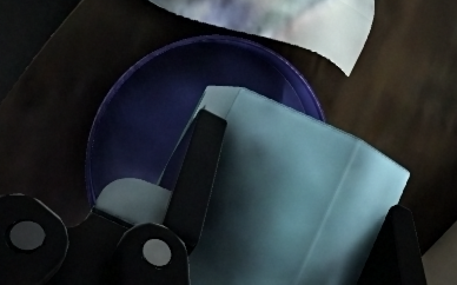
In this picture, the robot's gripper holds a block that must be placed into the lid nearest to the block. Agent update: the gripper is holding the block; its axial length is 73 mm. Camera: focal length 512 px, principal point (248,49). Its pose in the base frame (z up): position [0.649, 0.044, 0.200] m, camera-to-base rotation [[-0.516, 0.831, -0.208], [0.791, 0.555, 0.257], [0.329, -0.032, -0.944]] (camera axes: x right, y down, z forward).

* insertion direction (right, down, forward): [-0.33, 0.03, 0.94]
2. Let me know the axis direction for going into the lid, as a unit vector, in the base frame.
[0.00, 0.00, -1.00]
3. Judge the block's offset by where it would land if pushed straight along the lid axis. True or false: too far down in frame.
True
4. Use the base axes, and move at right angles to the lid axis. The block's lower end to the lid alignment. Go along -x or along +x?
-x
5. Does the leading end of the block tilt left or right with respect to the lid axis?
right
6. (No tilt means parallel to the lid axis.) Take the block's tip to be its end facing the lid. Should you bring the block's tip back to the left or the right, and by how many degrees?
The left, 8°
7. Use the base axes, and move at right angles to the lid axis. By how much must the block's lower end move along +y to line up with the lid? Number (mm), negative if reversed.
-3.6
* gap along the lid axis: 17.3 mm
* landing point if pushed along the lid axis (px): (222,172)
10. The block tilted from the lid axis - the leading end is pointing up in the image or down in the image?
down
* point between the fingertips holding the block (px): (288,179)
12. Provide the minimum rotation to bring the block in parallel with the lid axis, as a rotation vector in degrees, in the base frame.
[-8, -3, 0]
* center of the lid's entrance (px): (218,161)
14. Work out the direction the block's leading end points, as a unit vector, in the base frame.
[-0.04, 0.14, -0.99]
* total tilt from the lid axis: 8 deg
